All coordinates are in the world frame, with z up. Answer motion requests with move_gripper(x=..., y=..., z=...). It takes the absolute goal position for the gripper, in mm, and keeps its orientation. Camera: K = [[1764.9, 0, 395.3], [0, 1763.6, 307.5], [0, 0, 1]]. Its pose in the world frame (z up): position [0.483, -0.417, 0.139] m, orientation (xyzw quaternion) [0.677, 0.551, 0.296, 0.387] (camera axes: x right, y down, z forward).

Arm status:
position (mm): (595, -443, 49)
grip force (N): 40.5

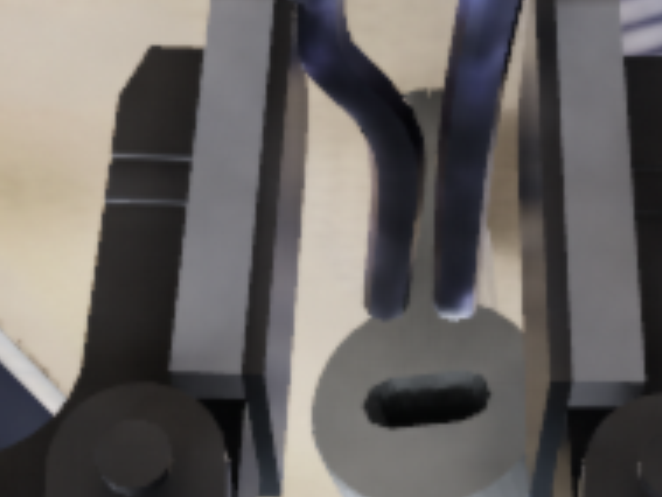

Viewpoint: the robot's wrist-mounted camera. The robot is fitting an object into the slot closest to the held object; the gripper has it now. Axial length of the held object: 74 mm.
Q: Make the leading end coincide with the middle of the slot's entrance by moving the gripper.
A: move_gripper(x=608, y=-445, z=52)
